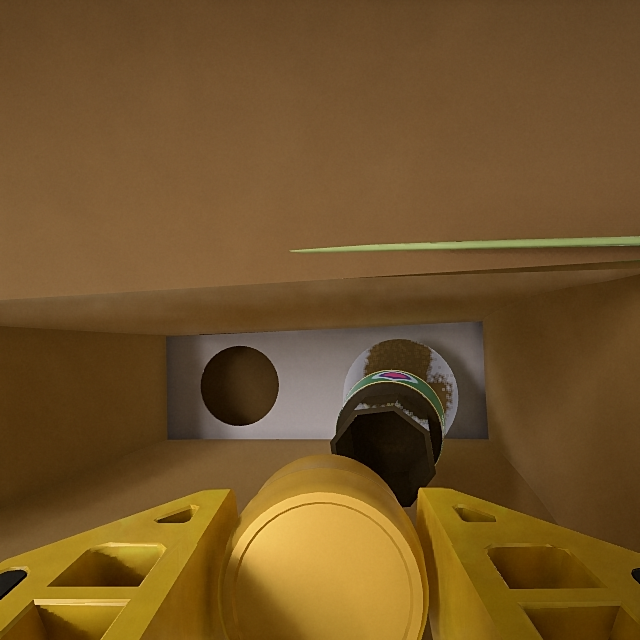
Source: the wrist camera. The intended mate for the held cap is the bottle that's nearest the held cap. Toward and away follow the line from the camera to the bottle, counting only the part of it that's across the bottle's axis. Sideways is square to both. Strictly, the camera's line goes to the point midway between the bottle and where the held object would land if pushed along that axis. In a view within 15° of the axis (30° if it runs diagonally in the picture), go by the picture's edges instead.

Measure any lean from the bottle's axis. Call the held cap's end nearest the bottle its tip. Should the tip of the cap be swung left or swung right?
It should be swung right.
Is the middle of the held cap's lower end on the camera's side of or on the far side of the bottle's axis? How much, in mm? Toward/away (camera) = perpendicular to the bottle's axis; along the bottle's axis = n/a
far side, 13.9 mm
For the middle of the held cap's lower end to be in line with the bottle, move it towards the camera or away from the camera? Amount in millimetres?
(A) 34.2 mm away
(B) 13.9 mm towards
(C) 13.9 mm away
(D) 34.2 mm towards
B
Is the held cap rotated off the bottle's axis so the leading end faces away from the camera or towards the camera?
away
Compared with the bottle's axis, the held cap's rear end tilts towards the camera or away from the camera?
towards
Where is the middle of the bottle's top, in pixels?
(381, 457)
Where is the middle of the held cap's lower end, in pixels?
(325, 534)
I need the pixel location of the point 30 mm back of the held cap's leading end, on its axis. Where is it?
(322, 586)
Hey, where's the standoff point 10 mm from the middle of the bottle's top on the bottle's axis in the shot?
(378, 467)
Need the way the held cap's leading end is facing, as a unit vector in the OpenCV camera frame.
[0.03, 0.16, 0.99]
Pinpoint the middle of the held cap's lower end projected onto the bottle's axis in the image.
(373, 485)
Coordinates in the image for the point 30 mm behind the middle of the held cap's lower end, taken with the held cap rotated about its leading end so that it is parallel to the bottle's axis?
(291, 608)
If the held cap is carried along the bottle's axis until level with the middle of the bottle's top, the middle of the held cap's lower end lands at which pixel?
(343, 497)
